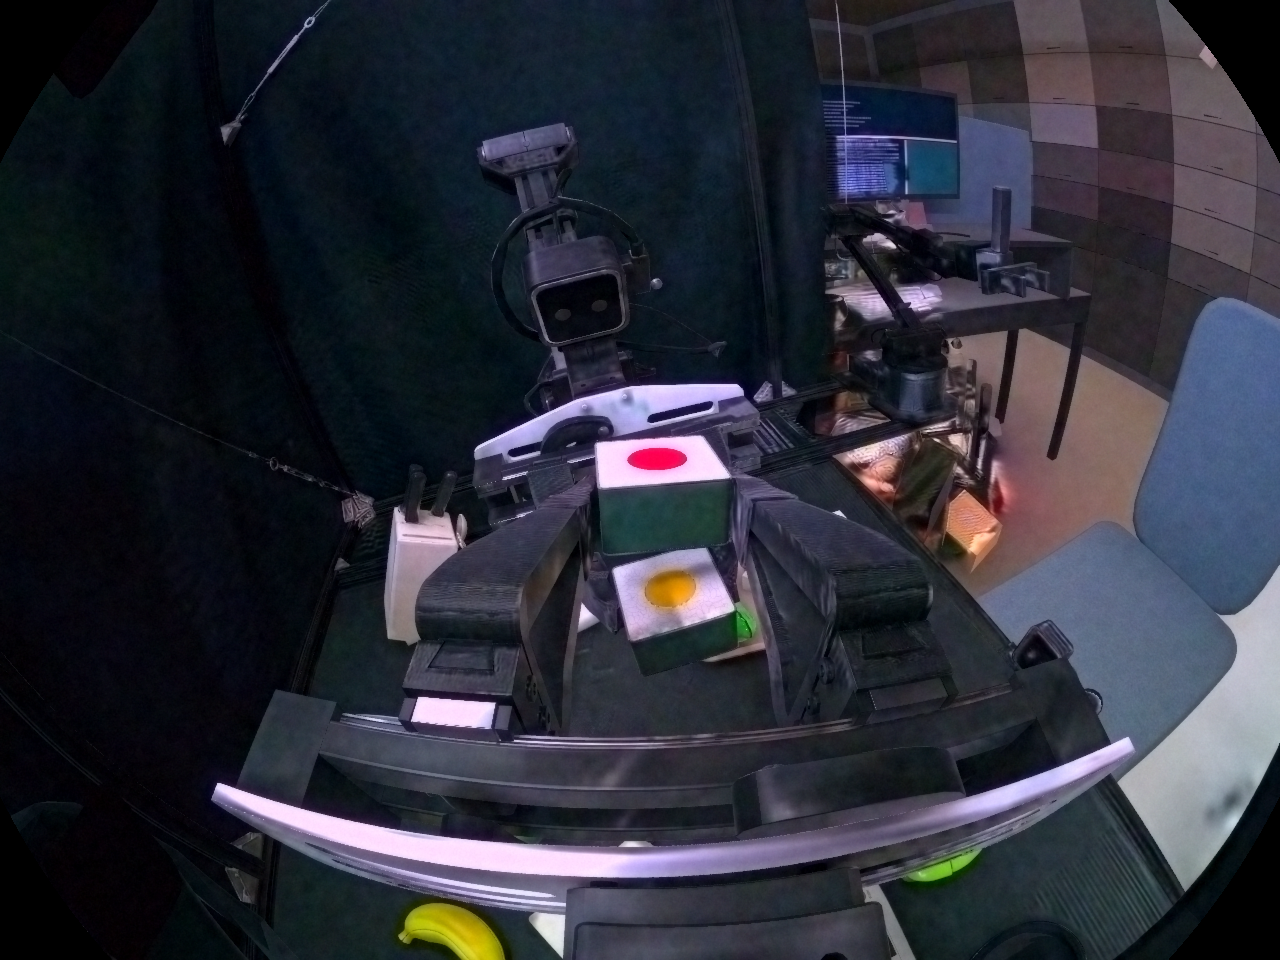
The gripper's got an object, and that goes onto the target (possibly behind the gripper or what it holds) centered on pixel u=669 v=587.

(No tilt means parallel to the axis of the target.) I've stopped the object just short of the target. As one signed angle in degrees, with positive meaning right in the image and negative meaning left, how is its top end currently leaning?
9°
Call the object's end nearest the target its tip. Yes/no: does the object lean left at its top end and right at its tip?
no
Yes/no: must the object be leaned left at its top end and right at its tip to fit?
yes
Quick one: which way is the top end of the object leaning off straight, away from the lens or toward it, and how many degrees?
Away from the lens, 9°
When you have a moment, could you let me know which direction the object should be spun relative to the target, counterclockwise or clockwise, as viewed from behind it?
Counterclockwise
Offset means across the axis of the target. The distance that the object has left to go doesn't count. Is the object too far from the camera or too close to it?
Too far from the camera, by 3.6 mm.
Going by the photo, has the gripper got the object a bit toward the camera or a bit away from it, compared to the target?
A bit away from the camera, 3.6 mm.
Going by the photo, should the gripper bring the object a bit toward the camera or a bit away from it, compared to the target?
A bit toward the camera, 3.6 mm.
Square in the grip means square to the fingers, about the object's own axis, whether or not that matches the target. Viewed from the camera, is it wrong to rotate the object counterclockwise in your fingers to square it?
Yes
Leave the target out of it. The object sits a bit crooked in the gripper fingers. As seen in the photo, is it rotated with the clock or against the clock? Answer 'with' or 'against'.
against
